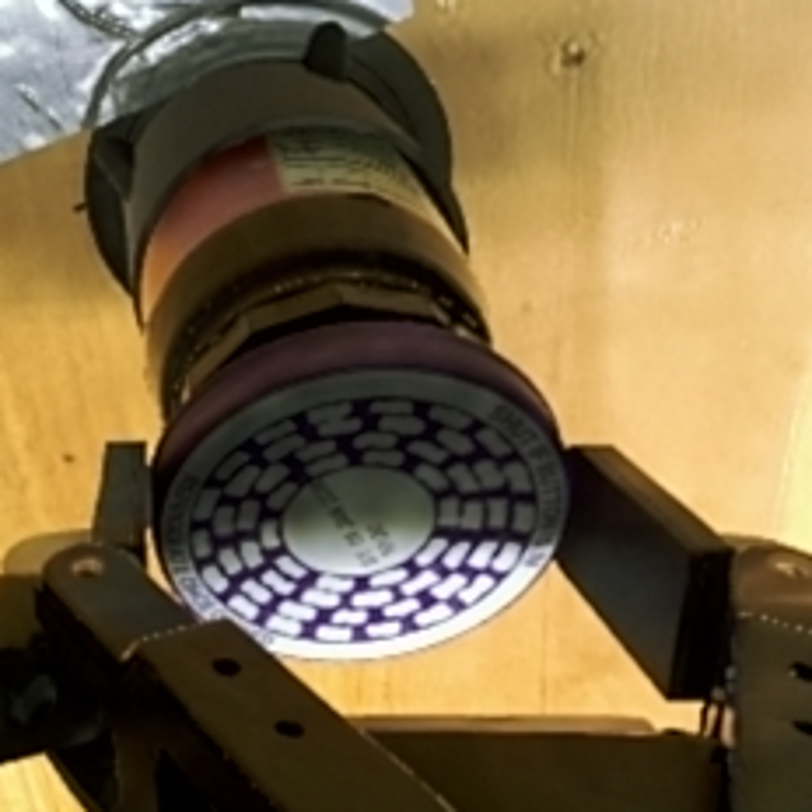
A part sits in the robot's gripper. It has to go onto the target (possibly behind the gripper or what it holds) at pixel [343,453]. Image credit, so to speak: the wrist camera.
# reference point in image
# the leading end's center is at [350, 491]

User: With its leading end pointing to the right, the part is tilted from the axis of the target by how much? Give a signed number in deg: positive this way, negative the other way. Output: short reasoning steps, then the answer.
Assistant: Leading end at [350, 491]
10 mm back along its center line: [361, 535]
If it were straight, that would be at [361, 530]
The difference has a component of 1.4 px to the left
At about 6.54 px/mm, that's 1.4 / 6.54 = 0.2 mm
Its rear end leans asin(0.2 / 10) = 1° that way, so its leading end points to the right
Answer: 1
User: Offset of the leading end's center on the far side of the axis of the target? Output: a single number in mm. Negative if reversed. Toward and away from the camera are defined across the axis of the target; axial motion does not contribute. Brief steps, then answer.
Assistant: Leading end at [350, 491], target at [343, 453]
Gap along the axis ≈ 14.5 mm
Pushed straight on, it lands at [335, 440]
Its miss has a component of 15.1 px nearer to the camera
Scale that way ≈ 4.58 px/mm
Offset = 15.1 / 4.58 = 3.3 mm
Answer: -3.3
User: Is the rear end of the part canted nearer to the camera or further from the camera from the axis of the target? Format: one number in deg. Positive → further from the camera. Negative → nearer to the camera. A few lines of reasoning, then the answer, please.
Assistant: Leading end at [350, 491]
10 mm back along its center line: [361, 535]
If it were straight, that would be at [361, 530]
The difference has a component of 4.3 px further from the camera
At about 4.96 px/mm, that's 4.3 / 4.96 = 0.9 mm
Its rear end leans asin(0.9 / 10) = 5° that way, so its leading end points nearer to the camera
Answer: 5
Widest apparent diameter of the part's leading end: 419 px
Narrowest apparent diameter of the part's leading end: 302 px
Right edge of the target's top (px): [516, 409]
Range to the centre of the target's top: 18.3 cm
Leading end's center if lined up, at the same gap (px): [358, 505]
